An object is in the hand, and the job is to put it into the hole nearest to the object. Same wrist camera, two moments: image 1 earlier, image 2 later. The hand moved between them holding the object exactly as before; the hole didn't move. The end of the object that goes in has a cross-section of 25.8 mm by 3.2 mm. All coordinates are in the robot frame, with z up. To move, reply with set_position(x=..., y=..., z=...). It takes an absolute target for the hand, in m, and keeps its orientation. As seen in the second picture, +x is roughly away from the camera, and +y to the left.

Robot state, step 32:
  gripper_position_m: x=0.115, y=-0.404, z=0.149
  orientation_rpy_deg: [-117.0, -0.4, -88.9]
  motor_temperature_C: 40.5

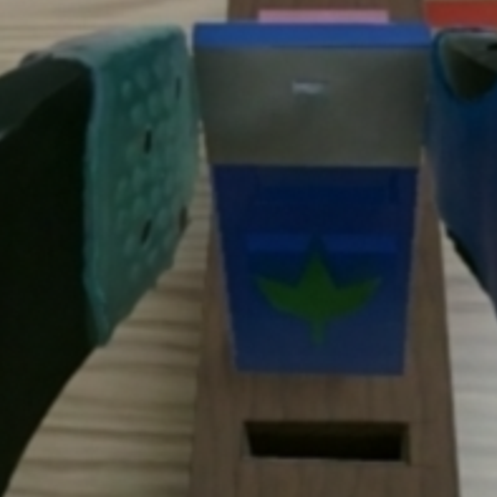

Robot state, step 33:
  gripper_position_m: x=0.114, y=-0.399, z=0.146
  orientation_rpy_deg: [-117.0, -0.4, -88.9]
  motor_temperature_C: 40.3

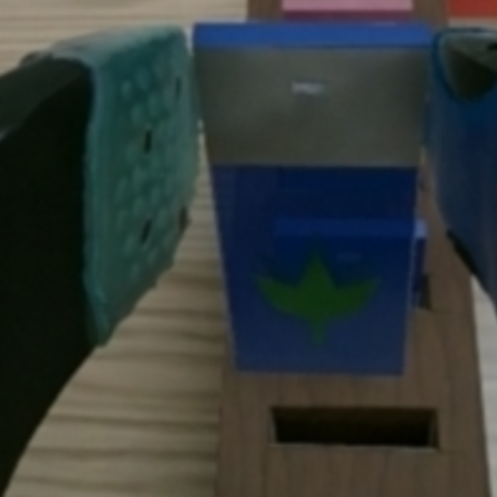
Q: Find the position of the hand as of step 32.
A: x=0.115, y=-0.404, z=0.149
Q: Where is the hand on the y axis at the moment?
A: -0.399 m
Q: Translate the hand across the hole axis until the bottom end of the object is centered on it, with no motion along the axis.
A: set_position(x=0.114, y=-0.404, z=0.146)
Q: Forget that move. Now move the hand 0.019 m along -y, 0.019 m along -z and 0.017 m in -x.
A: set_position(x=0.097, y=-0.418, z=0.127)
